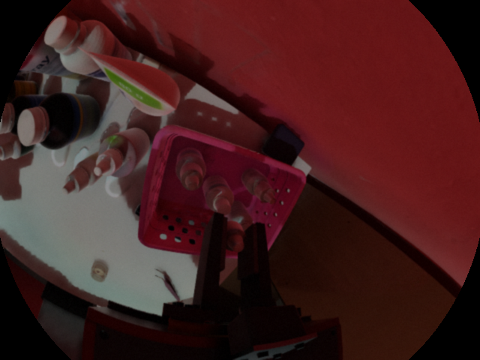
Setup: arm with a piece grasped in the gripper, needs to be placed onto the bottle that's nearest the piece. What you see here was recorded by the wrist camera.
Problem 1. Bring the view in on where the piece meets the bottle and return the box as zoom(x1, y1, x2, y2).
zoom(180, 190, 280, 290)
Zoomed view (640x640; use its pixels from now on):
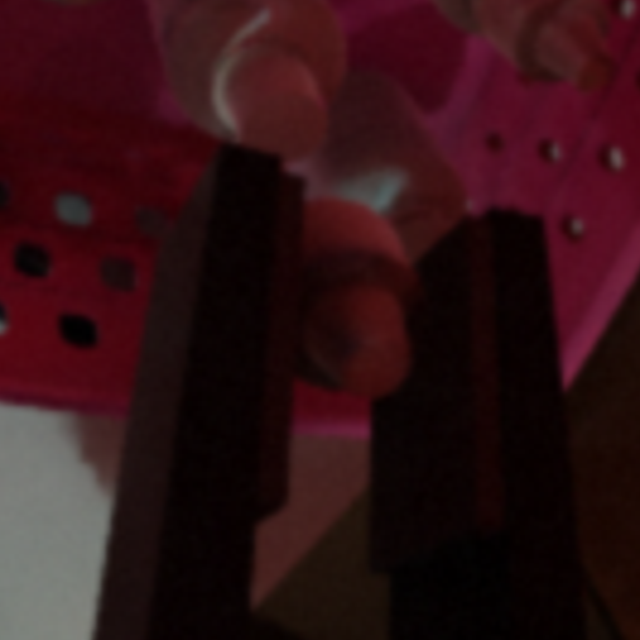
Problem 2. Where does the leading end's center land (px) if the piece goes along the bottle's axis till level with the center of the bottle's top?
(263, 123)
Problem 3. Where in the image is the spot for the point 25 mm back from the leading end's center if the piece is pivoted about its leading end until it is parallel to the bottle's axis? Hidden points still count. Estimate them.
(383, 416)
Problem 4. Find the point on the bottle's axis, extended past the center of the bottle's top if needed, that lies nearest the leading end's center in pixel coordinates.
(347, 276)
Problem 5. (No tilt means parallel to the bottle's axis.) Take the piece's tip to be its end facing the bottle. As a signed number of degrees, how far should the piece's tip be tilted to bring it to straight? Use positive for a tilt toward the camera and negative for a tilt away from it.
+15.8°
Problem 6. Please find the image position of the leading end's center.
(322, 270)
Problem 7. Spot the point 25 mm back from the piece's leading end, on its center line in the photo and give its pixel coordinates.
(374, 368)
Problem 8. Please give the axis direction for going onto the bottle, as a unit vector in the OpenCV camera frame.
[-0.30, -0.39, 0.87]
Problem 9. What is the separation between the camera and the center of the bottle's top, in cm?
16.2 cm
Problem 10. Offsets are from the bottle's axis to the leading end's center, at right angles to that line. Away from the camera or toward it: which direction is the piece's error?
Toward the camera.
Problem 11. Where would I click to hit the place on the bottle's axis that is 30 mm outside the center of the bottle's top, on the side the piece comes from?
(338, 255)
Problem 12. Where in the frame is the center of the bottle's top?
(284, 129)
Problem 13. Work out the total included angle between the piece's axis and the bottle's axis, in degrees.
16.0°
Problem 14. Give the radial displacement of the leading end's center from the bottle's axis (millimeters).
3.6 mm
